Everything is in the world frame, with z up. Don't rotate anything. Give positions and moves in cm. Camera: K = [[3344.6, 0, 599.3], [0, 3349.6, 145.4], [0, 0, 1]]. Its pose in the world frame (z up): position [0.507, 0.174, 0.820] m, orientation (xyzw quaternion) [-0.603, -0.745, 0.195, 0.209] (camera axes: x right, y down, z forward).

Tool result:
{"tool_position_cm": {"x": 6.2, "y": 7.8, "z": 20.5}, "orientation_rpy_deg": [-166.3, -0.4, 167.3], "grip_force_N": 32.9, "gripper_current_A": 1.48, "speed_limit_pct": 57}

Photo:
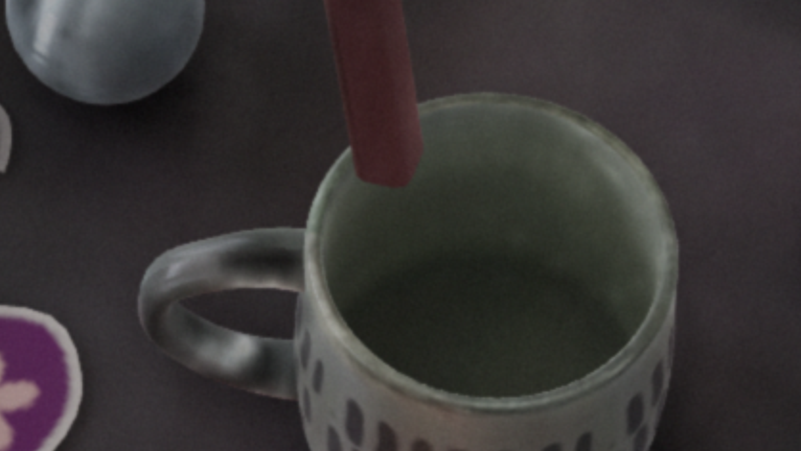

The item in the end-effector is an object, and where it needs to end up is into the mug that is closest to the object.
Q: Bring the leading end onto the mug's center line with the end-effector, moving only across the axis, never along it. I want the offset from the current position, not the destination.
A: {"x": 0.2, "y": 2.8, "z": 0.0}
